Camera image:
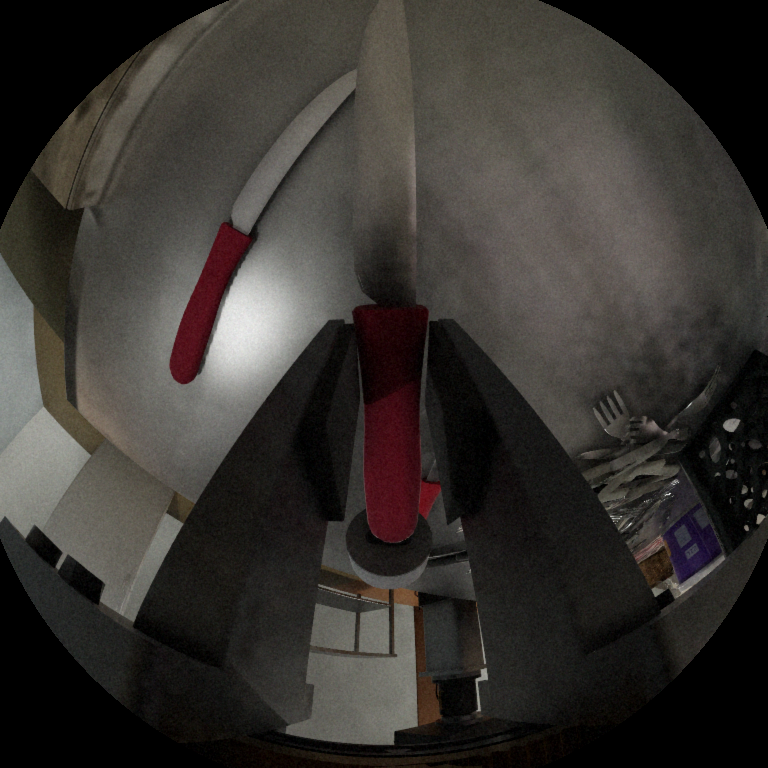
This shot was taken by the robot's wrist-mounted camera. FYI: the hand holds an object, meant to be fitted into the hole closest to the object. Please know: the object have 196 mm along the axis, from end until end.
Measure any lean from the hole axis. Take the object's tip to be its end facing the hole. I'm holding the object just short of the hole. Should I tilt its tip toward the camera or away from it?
Away from the camera.
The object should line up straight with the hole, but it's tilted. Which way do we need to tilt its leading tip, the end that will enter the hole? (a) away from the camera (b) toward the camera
a
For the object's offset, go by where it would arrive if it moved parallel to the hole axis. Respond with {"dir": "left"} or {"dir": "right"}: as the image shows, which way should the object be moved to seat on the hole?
{"dir": "left"}
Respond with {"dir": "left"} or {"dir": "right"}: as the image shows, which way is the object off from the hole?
{"dir": "right"}
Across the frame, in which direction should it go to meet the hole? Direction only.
left
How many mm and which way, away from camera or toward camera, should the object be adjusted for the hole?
2.7 mm away from the camera.
